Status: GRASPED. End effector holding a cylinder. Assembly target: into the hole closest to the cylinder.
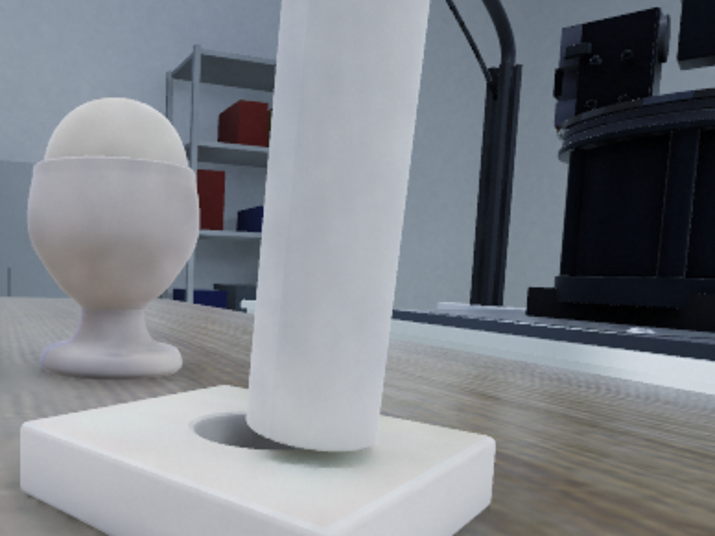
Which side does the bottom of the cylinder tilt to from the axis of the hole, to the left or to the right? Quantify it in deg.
4° left
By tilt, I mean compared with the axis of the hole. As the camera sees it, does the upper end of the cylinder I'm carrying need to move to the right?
No
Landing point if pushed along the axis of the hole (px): (308, 448)
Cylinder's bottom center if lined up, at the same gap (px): (260, 411)
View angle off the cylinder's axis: 73°
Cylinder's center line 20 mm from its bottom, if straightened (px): (318, 256)
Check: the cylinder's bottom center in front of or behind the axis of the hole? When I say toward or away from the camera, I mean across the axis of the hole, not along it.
In front
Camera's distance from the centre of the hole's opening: 8.0 cm
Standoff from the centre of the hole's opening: 2.3 mm
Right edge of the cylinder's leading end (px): (375, 437)
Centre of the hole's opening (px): (259, 428)
